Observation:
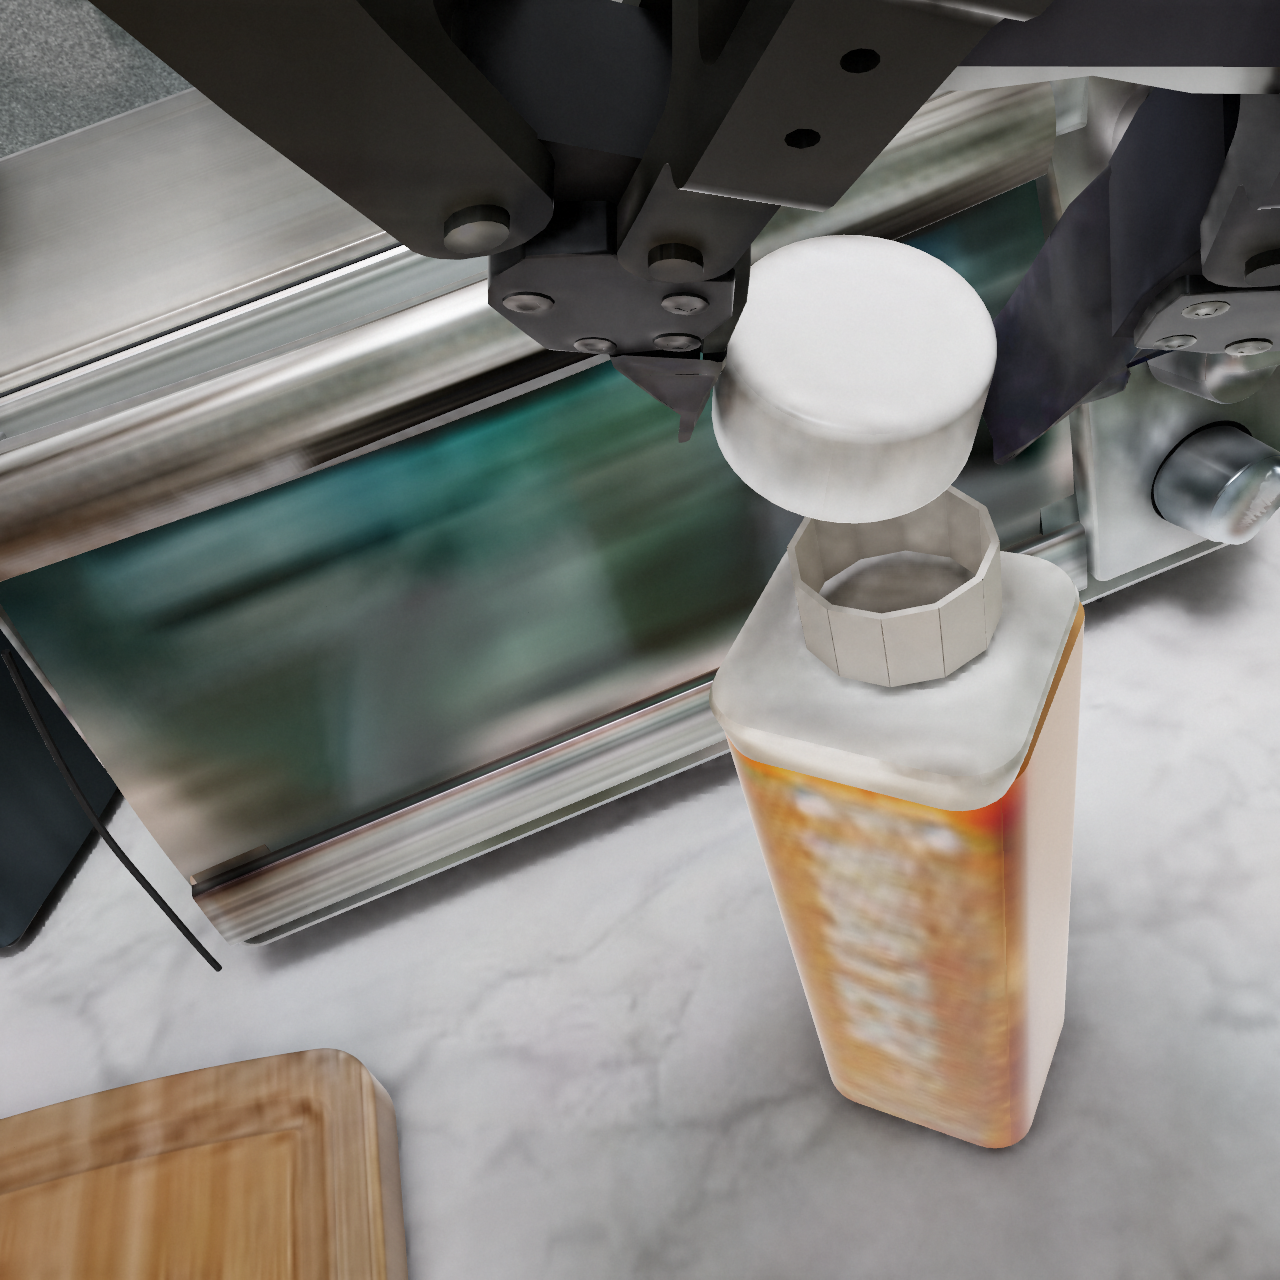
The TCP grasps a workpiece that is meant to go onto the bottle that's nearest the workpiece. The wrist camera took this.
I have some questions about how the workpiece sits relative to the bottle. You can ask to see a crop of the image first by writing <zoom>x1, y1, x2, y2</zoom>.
<zoom>610, 170, 1050, 610</zoom>
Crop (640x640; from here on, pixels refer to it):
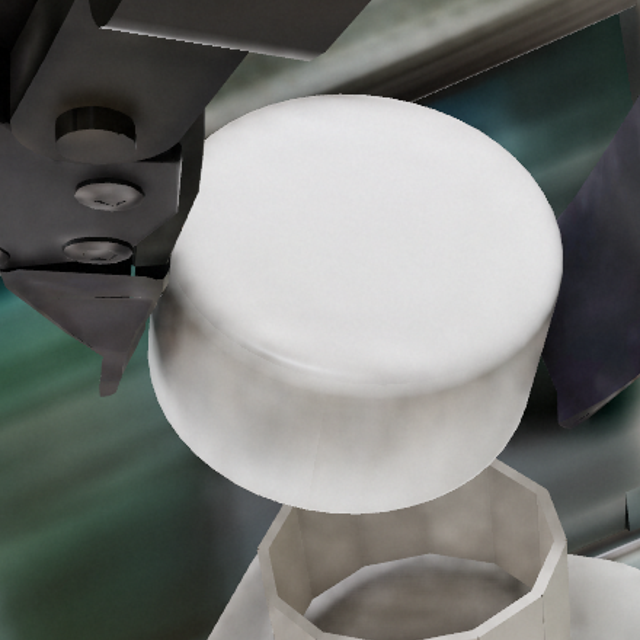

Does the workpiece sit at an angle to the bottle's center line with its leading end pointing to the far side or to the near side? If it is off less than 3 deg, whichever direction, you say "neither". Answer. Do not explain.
Far side

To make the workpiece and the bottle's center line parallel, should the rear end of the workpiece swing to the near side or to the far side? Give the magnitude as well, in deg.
Far side, 14 deg

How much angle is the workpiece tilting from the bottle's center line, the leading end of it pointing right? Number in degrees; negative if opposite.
-14

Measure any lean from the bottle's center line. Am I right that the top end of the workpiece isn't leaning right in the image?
No

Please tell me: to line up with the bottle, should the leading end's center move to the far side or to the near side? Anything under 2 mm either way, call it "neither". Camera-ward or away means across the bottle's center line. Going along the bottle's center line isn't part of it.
neither

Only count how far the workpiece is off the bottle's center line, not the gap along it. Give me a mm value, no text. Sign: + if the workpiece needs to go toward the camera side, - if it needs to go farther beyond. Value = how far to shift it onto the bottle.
0.7

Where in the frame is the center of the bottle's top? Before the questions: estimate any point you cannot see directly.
(407, 545)

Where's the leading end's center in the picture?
(335, 366)

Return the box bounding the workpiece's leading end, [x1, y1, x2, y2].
[148, 229, 525, 519]

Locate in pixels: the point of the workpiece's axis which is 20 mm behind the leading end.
(364, 235)

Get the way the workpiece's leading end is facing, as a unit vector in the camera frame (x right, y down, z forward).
[0.00, 0.51, 0.86]

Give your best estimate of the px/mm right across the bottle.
8.4

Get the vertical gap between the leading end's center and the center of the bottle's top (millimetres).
27.4 mm

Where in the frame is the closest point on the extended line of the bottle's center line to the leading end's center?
(384, 362)

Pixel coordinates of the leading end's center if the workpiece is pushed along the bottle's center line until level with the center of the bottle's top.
(362, 548)
